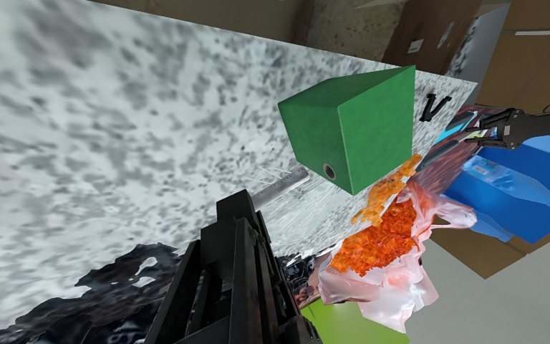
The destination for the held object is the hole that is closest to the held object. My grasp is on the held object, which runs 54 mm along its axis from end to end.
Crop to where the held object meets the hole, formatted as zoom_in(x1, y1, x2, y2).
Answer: zoom_in(240, 90, 360, 210)
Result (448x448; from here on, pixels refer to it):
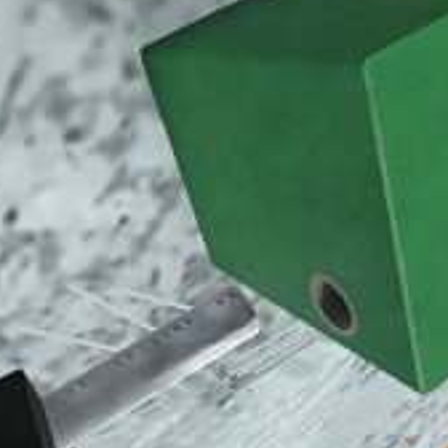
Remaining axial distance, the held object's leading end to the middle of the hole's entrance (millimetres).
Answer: 14.8 mm
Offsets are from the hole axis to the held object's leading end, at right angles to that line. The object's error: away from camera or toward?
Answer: Toward the camera.
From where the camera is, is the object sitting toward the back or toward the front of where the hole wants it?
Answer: front
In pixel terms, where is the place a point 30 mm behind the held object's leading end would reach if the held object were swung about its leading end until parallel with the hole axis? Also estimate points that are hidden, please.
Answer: x=61, y=417
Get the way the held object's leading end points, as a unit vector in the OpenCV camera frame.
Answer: [0.85, -0.49, 0.19]
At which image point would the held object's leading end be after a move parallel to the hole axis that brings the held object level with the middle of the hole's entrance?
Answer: x=324, y=259
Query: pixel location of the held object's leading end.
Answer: x=242, y=308
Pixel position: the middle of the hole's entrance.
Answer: x=332, y=305
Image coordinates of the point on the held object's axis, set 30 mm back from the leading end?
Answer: x=62, y=419
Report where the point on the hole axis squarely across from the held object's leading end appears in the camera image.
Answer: x=255, y=353
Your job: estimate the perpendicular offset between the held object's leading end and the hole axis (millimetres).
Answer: 8.9 mm
